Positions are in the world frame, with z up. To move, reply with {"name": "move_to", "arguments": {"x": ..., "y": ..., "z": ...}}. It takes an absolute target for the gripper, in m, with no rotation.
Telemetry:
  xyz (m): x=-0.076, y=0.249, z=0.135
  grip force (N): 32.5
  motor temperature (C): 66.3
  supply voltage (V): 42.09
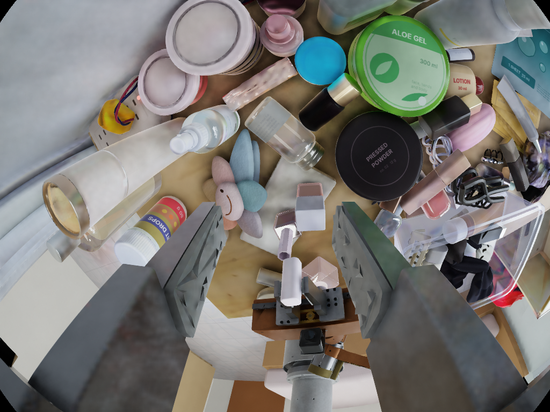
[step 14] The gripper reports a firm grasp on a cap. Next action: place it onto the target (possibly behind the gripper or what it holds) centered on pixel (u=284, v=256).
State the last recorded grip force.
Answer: 32.5 N
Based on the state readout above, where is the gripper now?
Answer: x=-0.076, y=0.249, z=0.135
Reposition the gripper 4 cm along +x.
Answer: {"name": "move_to", "arguments": {"x": -0.036, "y": 0.249, "z": 0.135}}
